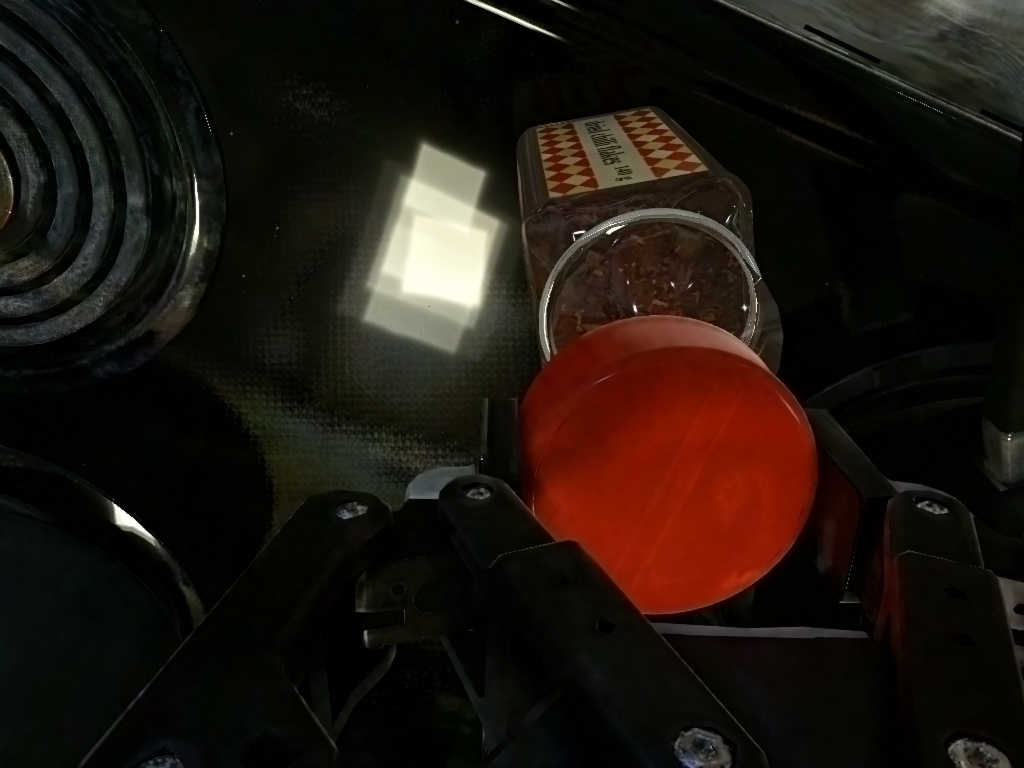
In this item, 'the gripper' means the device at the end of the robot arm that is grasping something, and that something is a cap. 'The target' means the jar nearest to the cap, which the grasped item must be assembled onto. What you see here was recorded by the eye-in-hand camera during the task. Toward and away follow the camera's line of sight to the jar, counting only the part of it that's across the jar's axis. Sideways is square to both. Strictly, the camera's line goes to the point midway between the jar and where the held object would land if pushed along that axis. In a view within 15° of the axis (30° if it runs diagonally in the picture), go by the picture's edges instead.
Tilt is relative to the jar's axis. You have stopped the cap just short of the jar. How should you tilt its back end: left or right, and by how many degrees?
Left, 5°

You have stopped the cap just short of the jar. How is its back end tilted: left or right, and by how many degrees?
Right, 5°

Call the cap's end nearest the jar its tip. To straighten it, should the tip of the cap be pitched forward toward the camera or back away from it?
The tip should be pitched forward toward the camera.

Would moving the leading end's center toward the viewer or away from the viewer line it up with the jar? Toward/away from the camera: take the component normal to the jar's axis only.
Toward
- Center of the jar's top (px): [666, 356]
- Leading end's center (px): [647, 443]
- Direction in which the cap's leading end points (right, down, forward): [-0.05, -0.35, 0.93]
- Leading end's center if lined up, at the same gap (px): [680, 390]
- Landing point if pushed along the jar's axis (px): [636, 406]
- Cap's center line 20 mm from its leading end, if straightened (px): [664, 500]
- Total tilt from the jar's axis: 7°
